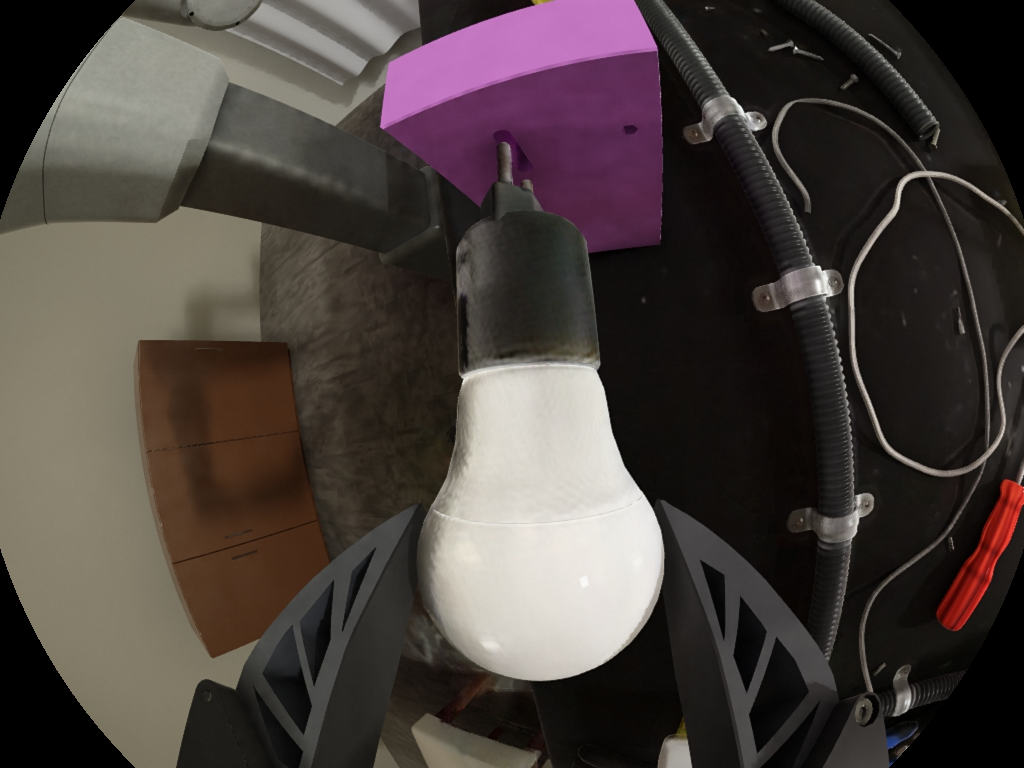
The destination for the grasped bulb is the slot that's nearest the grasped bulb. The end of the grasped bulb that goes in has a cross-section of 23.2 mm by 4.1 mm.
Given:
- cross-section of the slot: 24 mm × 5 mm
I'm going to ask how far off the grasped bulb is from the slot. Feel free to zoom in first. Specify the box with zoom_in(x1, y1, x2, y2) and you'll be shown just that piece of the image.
zoom_in(330, 20, 770, 460)
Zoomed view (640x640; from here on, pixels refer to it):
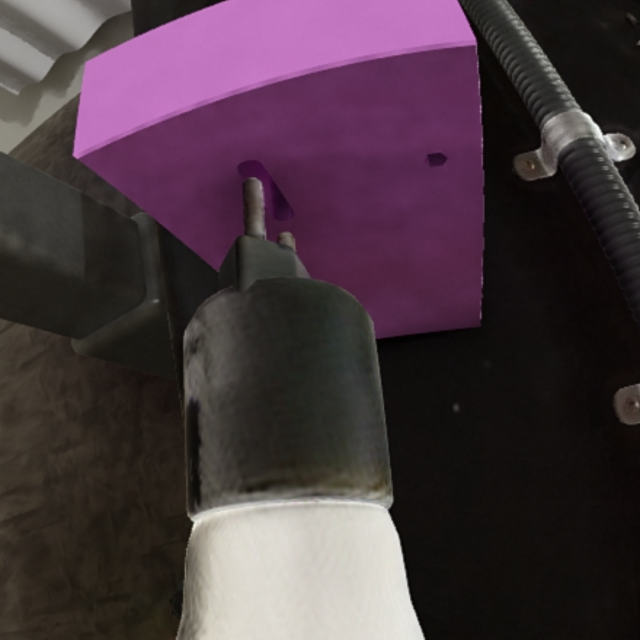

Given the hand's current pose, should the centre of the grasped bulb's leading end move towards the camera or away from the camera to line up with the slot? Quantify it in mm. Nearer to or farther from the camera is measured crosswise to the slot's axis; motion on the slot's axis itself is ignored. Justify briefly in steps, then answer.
Leading end at (269, 210), slot at (268, 192)
Gap along the axis ≈ 2.7 mm
Pushed straight in, it lands at (268, 200)
Its miss has a component of 7.4 px away from the camera
Scale that way ≈ 2.66 px/mm
Offset = 7.4 / 2.66 = 2.8 mm
Answer: 2.8 mm towards

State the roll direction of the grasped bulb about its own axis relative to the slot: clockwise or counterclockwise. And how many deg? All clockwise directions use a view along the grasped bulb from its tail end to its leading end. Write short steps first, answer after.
Across its leading end, its midline runs from (260, 213) to (278, 208)
Matched to the slot, that would run from (260, 213) to (278, 208)
So it's rolled about 0°
Answer: 0°

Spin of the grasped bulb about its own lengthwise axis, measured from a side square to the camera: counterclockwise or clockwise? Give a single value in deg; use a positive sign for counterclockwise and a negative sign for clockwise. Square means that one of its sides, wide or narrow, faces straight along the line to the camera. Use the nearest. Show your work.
Across its leading end, its midline runs from (260, 213) to (278, 208)
Square to the camera, that would run from (259, 211) to (279, 209)
So it's rolled about 18° counterclockwise
Answer: 18

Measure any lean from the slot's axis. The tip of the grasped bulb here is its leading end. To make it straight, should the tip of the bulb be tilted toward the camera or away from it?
The tip should be tilted 8° toward the camera.

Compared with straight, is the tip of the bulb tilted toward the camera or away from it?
The tip is tilted 8° away from the camera.

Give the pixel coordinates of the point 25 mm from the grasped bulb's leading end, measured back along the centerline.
(277, 312)

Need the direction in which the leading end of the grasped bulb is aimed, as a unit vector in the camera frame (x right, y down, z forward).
[-0.06, -0.99, 0.13]

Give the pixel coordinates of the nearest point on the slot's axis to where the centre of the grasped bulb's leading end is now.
(269, 203)
